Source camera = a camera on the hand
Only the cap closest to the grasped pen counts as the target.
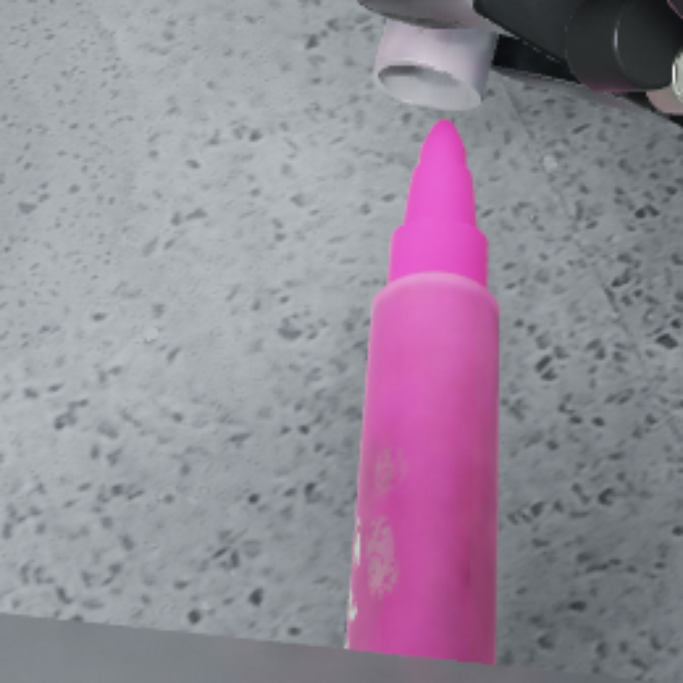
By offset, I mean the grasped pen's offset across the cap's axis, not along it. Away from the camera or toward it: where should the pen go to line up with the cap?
Away from it
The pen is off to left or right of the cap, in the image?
Right
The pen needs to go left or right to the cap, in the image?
Left
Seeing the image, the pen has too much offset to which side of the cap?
The right
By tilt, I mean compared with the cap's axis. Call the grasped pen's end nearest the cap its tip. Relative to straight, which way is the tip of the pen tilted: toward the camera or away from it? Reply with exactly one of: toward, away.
away
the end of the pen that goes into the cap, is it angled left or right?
left
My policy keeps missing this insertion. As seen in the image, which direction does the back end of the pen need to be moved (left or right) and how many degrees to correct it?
Left, 9.8 degrees
